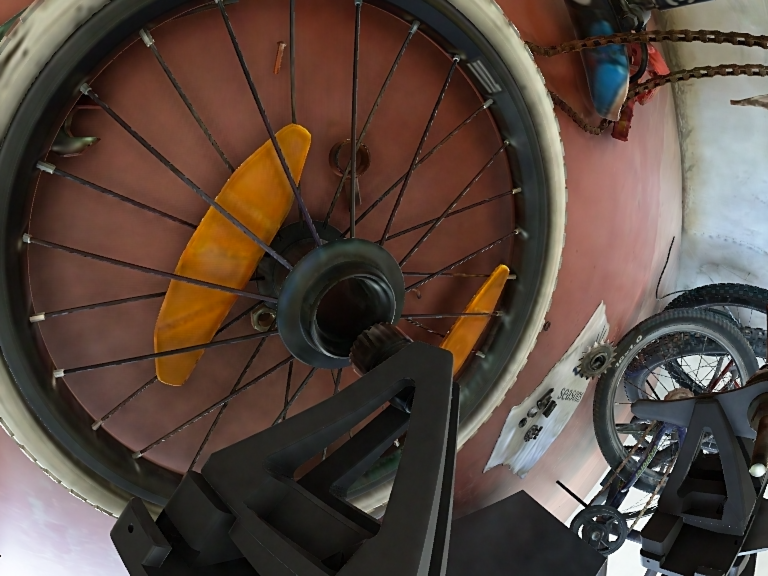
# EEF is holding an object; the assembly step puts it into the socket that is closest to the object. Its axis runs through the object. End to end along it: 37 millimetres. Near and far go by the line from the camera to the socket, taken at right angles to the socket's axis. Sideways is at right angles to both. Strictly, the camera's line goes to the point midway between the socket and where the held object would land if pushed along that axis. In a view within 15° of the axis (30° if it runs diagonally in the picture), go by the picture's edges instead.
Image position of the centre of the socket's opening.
[355, 317]

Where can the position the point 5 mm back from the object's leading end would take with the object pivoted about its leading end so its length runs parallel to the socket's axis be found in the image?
[378, 351]

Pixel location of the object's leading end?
[372, 345]

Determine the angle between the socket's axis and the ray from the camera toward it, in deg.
36

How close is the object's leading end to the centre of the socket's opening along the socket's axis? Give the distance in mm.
8.1 mm

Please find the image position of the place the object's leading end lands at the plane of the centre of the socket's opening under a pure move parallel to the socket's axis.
[362, 336]

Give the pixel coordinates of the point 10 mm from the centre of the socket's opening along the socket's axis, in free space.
[367, 328]

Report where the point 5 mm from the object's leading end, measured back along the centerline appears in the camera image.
[379, 352]

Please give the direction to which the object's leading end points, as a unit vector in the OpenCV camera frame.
[-0.60, -0.45, 0.66]

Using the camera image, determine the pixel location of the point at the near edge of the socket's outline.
[328, 290]

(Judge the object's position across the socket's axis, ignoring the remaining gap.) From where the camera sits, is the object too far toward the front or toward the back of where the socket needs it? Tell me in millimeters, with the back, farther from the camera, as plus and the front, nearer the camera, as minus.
+9.3 mm

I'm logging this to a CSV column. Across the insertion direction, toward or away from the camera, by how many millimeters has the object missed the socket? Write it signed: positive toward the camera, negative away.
-9.3

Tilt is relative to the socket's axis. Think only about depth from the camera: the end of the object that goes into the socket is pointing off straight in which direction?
Toward the camera

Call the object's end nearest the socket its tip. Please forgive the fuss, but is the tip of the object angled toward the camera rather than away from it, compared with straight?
Yes
